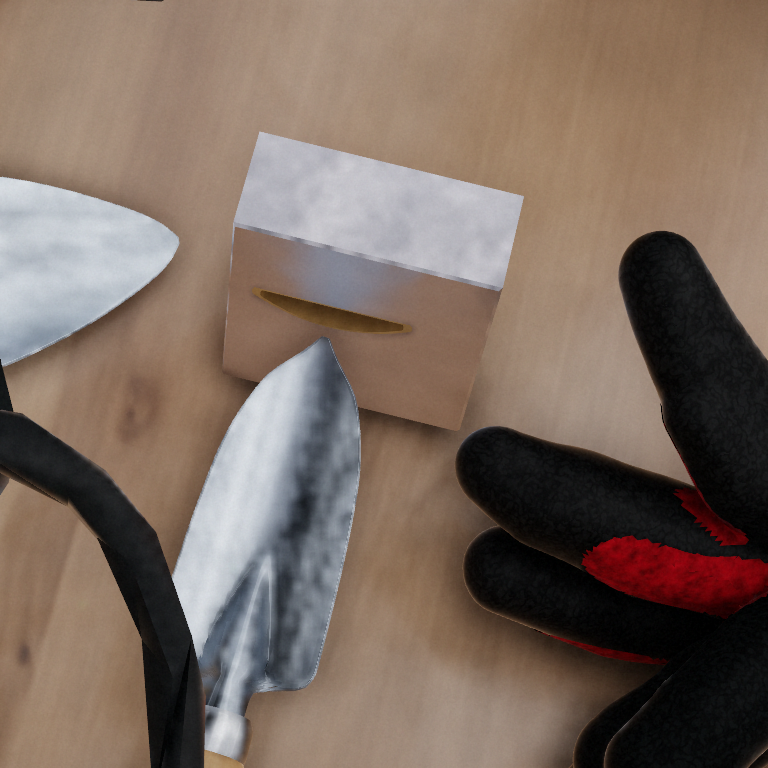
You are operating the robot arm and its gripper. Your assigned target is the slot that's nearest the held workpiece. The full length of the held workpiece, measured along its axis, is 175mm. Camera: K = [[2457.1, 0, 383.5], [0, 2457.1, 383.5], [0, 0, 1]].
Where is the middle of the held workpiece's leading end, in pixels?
[325, 337]

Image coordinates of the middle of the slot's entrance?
[330, 317]

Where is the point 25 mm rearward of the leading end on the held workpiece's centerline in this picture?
[291, 455]

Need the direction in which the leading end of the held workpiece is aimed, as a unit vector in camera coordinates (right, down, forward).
[0.26, -0.92, 0.31]

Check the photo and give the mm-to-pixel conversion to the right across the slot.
5.2

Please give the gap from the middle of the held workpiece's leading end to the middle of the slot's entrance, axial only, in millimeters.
1.4

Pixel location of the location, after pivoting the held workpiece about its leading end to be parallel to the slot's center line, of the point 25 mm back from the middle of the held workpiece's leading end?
[295, 451]

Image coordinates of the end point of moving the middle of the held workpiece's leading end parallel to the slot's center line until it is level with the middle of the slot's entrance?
[327, 331]

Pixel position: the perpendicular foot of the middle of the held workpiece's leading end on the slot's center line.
[329, 323]

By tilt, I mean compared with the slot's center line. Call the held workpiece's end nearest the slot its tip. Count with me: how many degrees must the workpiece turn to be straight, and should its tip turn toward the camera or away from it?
7.1 degrees, away from the camera.

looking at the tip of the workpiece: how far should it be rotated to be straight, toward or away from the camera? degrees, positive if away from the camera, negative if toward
+7.1°

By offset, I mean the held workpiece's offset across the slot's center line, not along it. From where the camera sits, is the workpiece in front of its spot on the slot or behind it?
behind

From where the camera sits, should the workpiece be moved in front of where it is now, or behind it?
in front

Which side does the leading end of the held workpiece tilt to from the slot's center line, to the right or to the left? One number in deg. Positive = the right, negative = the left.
+1.2

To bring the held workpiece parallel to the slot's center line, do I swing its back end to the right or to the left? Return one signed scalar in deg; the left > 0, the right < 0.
-1.2
